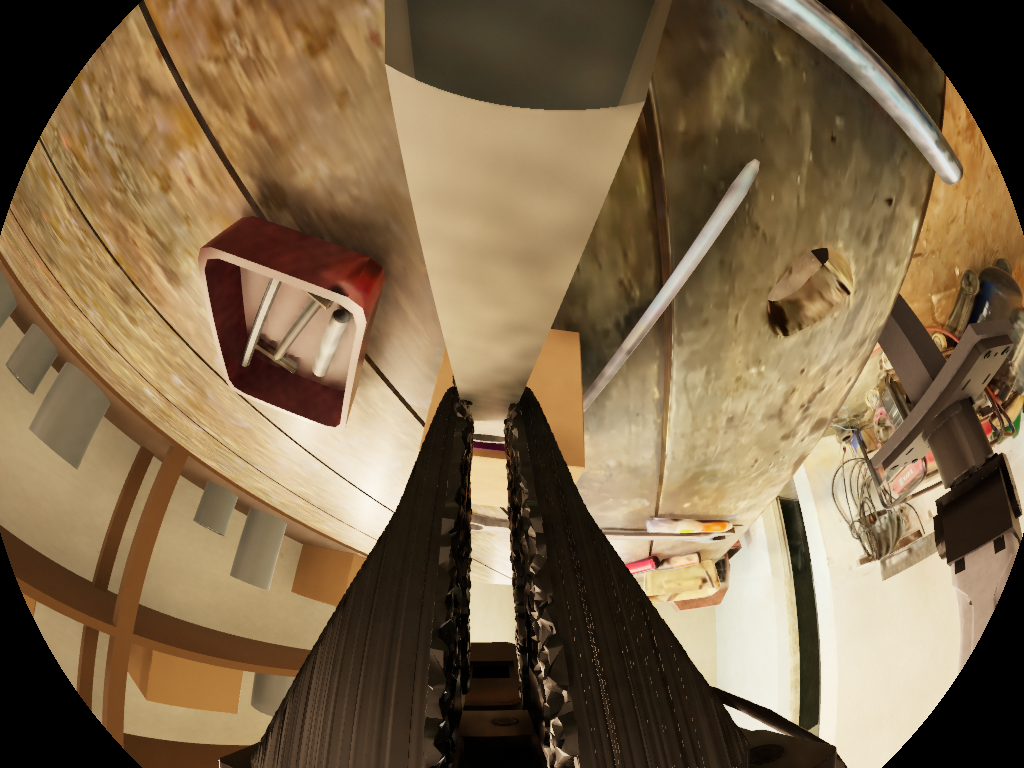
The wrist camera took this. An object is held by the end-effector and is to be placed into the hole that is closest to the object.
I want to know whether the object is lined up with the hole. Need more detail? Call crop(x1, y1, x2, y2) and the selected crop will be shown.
crop(350, 230, 630, 510)
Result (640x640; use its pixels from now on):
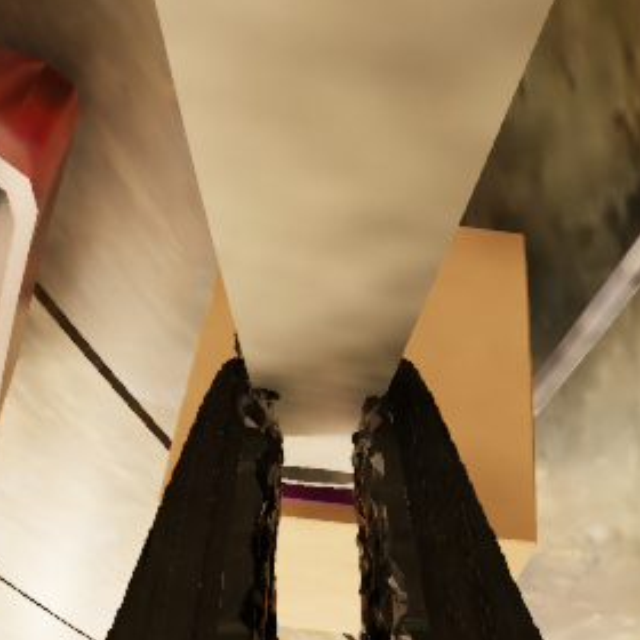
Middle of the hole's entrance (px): (355, 482)
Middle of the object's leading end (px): (312, 465)
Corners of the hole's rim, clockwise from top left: (280, 450), (434, 468), (431, 513), (273, 496)
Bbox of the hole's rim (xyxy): [273, 450, 434, 513]
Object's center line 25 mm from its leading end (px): (315, 435)
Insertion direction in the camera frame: [-0.08, 0.61, 0.79]
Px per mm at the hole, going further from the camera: 5.8
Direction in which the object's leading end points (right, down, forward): [-0.08, 0.27, 0.96]
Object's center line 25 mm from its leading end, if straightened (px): (317, 361)

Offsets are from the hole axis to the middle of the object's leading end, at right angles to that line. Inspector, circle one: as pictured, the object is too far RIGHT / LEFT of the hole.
Left

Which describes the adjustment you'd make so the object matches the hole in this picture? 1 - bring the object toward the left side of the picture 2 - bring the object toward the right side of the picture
2

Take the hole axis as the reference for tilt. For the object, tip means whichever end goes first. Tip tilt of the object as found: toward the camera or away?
As found, the tip is tilted 21.9° away from the camera.

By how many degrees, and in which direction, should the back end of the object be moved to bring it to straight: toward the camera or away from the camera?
21.9°, away from the camera

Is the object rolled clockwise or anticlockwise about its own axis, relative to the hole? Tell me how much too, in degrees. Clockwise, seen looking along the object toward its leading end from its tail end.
2.1° anticlockwise

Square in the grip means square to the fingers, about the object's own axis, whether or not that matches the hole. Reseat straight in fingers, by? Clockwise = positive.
-5.6°

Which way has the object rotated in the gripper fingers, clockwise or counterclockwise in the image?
Clockwise

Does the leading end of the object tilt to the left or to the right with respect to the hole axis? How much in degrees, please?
1.5° left

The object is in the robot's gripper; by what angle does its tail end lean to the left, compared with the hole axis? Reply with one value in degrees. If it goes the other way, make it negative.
-1.5
